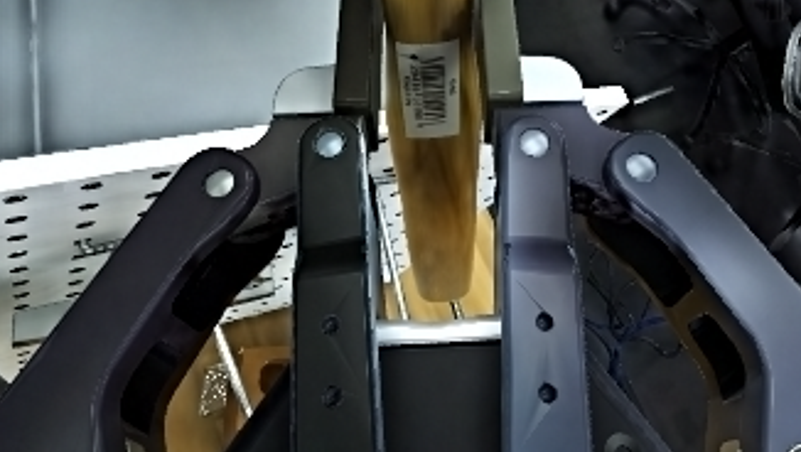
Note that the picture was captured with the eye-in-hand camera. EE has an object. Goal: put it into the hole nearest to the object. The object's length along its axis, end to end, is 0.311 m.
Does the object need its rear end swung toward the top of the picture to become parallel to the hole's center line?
No
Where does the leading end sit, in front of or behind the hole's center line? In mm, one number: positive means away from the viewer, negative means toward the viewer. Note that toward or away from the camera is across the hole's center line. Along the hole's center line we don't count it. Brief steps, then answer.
Leading end at [443, 279], hole at [280, 377]
Gap along the axis ≈ 317.2 mm
Pushed straight in, it lands at [280, 377]
Its miss has a component of 0.3 px away from the viewer
Scale that way ≈ 1.3 px/mm
Offset = 0.3 / 1.3 = 0.2 mm
=> 0.2
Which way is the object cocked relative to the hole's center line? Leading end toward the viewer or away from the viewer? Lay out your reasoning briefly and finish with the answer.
Leading end at [443, 279]
50 mm back along its center line: [441, 248]
If it were straight, that would be at [491, 250]
The difference has a component of 36.9 px toward the viewer
At about 1.96 px/mm, that's 36.9 / 1.96 = 18.8 mm
Its rear end leans asin(18.8 / 50) = 22° that way, so its leading end points away from the viewer
=> Away
